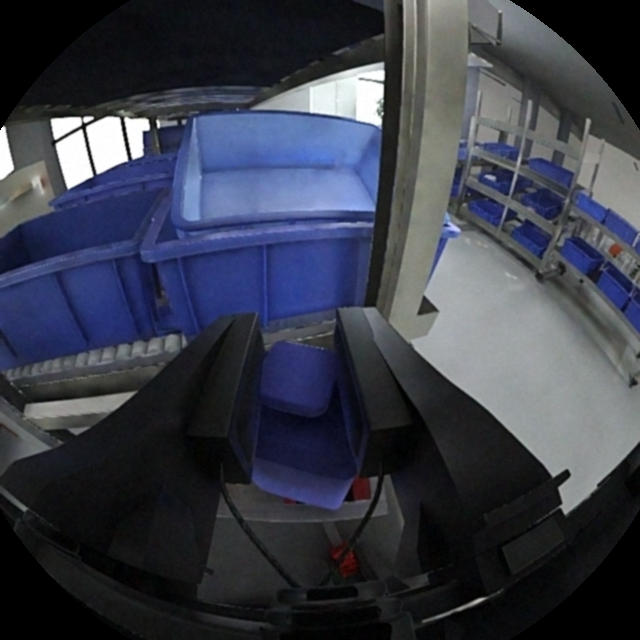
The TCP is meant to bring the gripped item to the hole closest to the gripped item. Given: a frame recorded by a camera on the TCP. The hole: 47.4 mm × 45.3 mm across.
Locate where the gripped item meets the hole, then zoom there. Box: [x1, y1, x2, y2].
[200, 330, 410, 540]
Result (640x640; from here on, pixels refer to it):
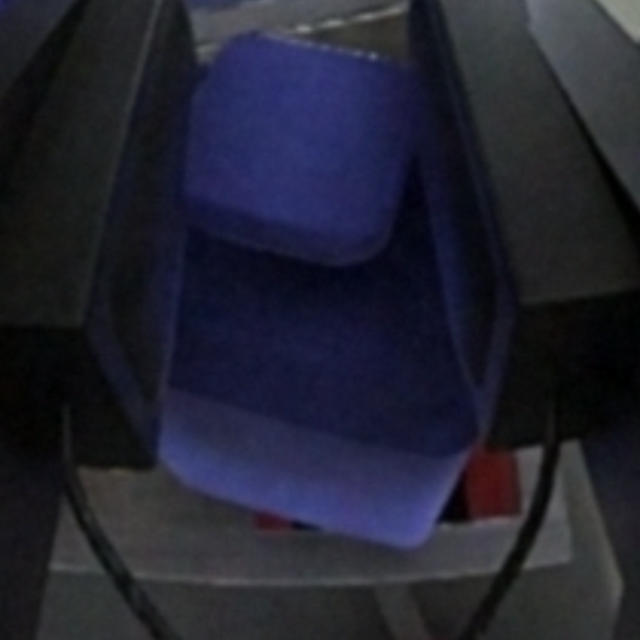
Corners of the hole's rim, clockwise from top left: (256, 306), (494, 295), (522, 515), (255, 531)
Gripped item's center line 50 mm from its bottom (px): (315, 299)

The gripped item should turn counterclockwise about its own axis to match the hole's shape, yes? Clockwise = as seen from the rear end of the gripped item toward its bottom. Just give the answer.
Yes

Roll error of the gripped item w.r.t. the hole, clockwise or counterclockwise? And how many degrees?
Clockwise, 17.5 degrees

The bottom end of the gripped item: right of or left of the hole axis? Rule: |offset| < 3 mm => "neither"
Left

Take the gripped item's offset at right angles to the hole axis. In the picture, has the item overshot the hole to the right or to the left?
It has overshot to the left.
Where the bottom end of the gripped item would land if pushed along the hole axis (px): (330, 418)
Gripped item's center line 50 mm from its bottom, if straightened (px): (313, 332)

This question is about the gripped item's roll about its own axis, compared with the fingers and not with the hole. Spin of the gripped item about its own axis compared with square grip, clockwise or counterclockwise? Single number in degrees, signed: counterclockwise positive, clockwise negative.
-19.2
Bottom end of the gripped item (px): (329, 414)
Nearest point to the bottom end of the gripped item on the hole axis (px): (383, 407)
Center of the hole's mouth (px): (382, 412)

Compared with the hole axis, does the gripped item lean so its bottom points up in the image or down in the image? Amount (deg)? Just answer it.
Down, 5.2 degrees
